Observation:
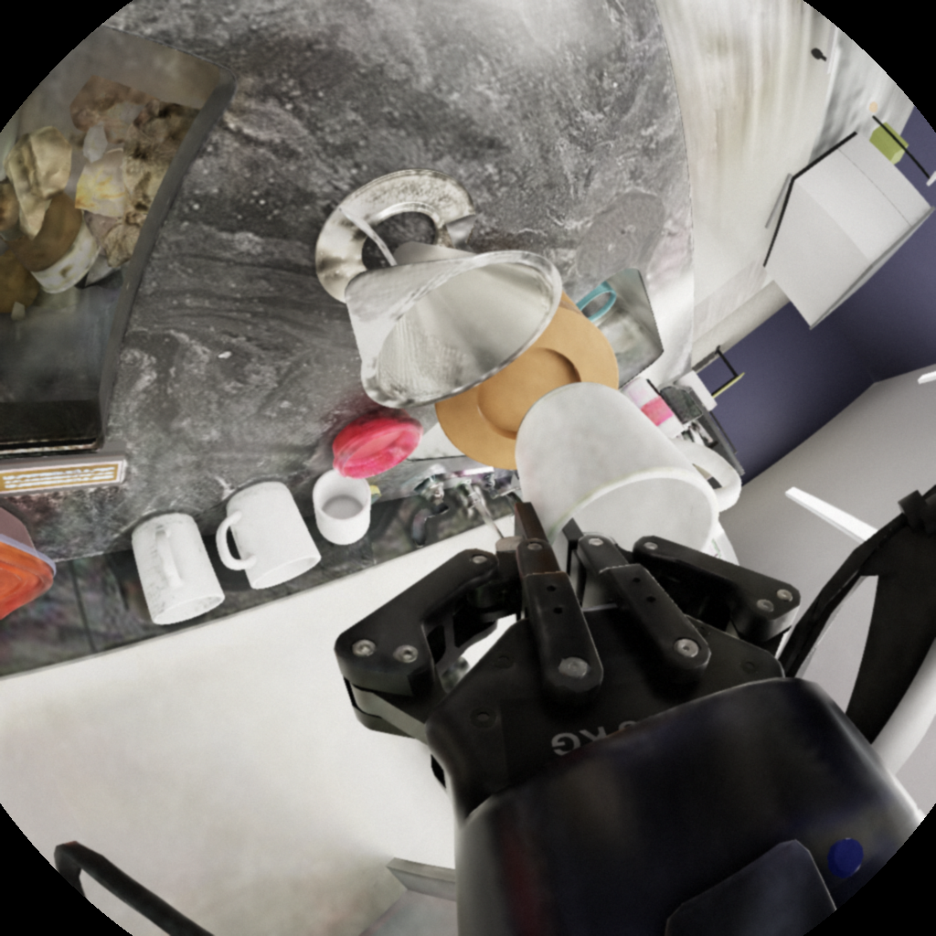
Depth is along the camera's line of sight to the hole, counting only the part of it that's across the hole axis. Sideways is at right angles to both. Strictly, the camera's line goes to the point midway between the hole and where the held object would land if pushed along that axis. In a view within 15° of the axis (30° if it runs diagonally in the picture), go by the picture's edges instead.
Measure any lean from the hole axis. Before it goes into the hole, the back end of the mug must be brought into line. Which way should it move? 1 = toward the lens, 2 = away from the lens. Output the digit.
2

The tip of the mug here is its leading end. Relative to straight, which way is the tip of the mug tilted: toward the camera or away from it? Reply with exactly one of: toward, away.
away

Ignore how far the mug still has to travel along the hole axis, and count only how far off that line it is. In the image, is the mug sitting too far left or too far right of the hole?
Right

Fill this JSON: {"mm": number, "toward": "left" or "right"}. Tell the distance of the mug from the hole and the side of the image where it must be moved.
{"mm": 15.1, "toward": "left"}

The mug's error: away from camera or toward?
Toward the camera.

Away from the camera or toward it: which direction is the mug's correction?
Away from the camera.
